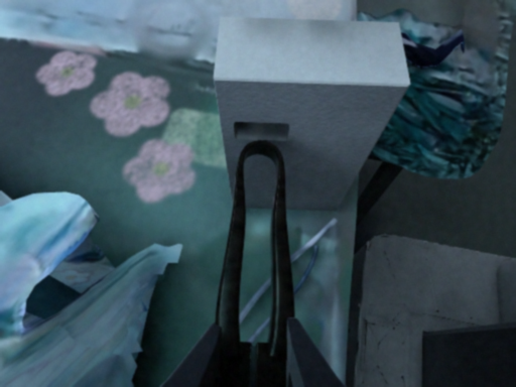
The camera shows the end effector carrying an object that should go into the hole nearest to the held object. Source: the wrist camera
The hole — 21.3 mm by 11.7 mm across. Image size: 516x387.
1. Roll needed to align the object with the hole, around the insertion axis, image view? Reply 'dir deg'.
ccw 6

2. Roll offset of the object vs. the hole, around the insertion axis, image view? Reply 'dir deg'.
cw 6

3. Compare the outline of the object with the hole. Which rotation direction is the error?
Clockwise

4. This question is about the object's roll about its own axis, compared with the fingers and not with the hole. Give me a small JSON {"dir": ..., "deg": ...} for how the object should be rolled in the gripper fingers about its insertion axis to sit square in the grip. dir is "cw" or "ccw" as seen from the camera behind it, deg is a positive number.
{"dir": "ccw", "deg": 7}
